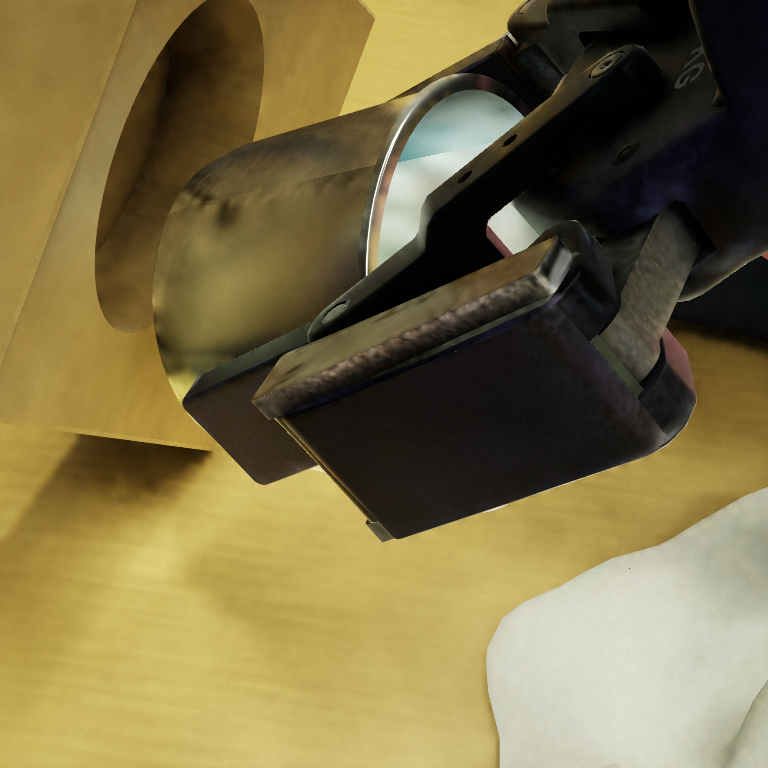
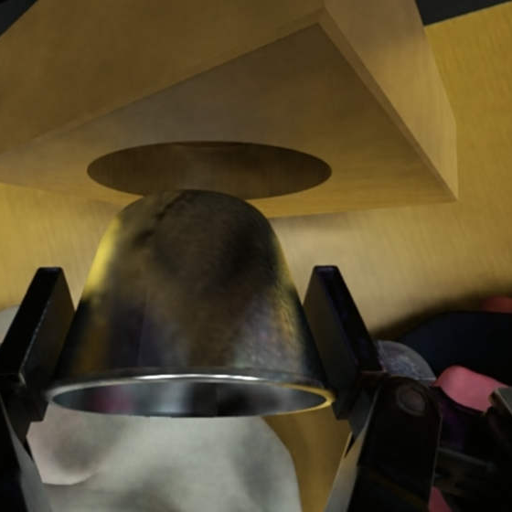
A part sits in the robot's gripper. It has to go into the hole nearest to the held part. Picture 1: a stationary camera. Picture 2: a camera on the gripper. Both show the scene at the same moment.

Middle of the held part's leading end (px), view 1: [238, 301]
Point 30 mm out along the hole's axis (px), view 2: [206, 283]
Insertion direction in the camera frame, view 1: [-0.91, -0.34, 0.23]
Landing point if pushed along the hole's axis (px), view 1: [174, 277]
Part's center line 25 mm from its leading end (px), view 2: [190, 301]

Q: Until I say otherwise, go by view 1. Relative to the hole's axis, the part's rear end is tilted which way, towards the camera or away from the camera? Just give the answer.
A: Towards

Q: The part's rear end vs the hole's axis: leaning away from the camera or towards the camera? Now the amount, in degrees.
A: Towards, 20.0°
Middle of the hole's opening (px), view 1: [184, 165]
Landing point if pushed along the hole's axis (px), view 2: [191, 197]
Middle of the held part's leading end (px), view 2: [190, 236]
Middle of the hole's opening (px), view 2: [207, 180]
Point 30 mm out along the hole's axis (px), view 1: [326, 216]

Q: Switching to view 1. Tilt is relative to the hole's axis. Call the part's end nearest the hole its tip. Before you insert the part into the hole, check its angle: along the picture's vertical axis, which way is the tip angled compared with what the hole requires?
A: Down

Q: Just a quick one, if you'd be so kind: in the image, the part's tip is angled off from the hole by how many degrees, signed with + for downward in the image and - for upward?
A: +18.3°

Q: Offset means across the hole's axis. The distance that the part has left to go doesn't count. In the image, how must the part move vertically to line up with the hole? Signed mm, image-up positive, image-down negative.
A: +21.1 mm

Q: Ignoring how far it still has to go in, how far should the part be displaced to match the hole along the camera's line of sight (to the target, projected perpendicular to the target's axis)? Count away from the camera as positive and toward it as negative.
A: -15.6 mm

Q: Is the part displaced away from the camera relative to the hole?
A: Yes
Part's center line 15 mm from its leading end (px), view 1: [300, 299]

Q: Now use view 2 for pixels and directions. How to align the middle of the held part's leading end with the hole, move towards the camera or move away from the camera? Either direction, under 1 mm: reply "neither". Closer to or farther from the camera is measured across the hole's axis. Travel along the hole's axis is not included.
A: Towards
